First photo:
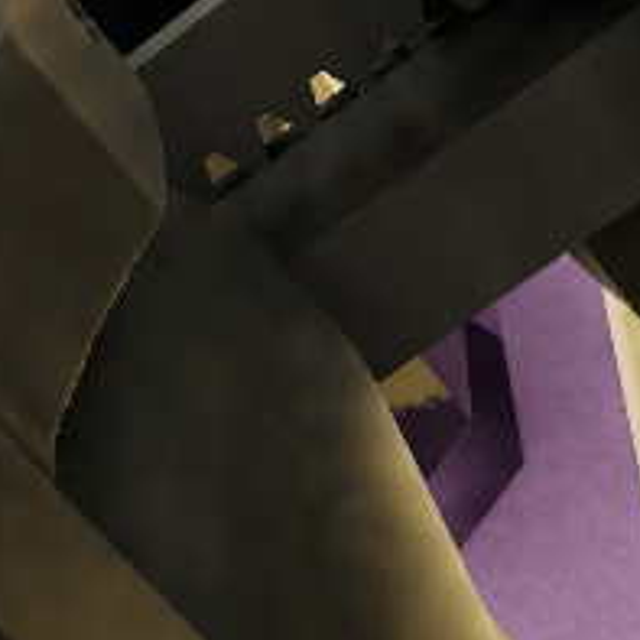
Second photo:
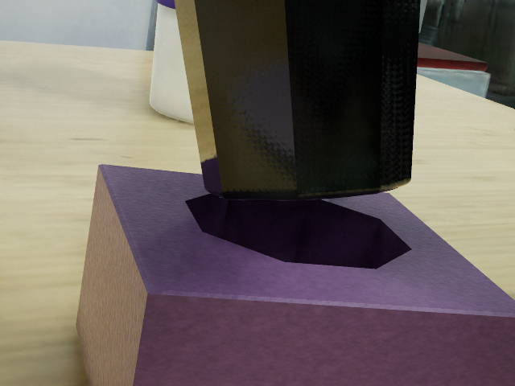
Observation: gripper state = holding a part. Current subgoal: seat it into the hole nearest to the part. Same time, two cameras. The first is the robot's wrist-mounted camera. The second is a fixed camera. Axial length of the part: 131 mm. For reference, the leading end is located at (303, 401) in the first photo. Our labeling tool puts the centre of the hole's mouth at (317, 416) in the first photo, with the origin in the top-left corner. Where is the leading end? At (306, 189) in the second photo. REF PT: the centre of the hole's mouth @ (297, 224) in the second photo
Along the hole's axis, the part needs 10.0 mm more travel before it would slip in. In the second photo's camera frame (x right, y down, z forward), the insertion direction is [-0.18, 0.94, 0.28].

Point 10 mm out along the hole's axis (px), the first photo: (299, 401)
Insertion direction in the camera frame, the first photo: [0.41, 0.32, 0.85]
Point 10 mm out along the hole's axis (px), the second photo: (304, 189)
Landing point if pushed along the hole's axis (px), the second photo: (299, 225)
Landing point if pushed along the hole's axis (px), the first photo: (321, 416)

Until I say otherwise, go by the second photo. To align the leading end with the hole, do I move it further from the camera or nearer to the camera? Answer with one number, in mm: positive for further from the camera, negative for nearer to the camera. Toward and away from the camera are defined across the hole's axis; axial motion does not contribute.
-0.1

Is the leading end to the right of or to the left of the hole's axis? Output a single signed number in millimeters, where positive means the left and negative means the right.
-0.6

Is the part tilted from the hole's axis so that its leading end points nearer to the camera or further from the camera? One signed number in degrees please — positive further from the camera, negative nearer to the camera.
-9

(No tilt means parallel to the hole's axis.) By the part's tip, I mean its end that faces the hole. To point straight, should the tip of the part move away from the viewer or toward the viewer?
away
